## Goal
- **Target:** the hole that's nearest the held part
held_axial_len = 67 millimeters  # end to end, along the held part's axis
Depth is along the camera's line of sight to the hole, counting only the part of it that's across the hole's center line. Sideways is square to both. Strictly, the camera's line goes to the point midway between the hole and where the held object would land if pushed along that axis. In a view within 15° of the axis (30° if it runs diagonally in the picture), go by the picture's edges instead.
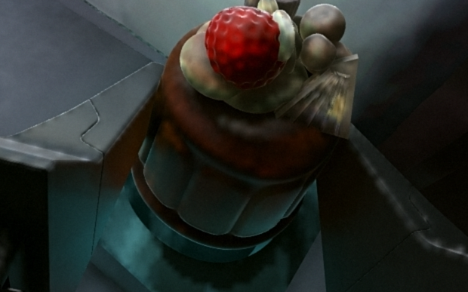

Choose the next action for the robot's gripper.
Tilt the held part's top 4.0° right, pivoting on its lower end. Move the held part 0.07 cm left and 0.07 cm closer to the camera. Then push it straight in.
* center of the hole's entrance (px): x=212, y=173
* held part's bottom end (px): x=221, y=163
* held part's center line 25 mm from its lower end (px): x=242, y=123
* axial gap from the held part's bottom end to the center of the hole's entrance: 0.80 cm
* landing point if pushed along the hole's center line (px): x=214, y=173
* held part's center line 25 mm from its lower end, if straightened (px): x=247, y=126
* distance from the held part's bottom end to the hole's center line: 0.09 cm
